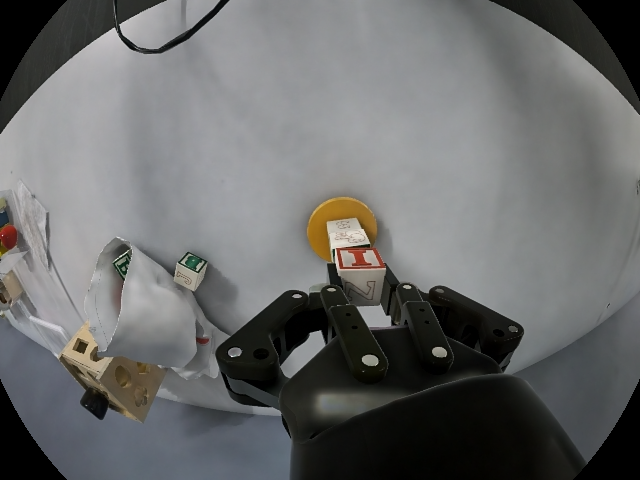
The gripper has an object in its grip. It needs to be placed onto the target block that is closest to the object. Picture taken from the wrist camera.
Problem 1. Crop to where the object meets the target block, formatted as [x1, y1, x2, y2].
[310, 210, 410, 310]
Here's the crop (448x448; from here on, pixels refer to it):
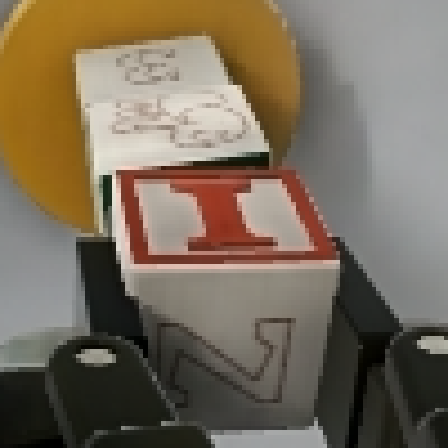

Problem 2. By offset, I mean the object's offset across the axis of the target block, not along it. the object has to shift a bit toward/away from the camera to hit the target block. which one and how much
away, 2.4 mm

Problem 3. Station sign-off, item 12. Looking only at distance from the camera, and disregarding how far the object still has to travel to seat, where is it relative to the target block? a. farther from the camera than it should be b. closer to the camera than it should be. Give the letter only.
b

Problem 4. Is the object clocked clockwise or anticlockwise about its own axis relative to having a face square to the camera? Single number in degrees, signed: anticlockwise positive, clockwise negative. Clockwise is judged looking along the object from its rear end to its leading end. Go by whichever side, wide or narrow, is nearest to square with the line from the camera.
-18

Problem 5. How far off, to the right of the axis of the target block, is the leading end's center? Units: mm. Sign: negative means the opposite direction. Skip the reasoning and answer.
0.7

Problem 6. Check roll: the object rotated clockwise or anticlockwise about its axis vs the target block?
clockwise

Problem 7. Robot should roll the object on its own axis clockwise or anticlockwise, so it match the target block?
anticlockwise

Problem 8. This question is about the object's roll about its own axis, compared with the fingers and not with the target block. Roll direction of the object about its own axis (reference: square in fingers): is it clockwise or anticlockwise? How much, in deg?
0 degrees
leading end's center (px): [198, 248]
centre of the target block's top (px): [191, 237]
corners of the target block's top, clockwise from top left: [94, 172], [272, 148], [279, 297], [114, 320]
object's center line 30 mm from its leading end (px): [228, 354]
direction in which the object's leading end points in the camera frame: [-0.02, -0.41, 0.91]
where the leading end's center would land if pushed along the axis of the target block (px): [192, 225]
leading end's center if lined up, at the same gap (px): [197, 261]
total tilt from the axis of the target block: 0 degrees
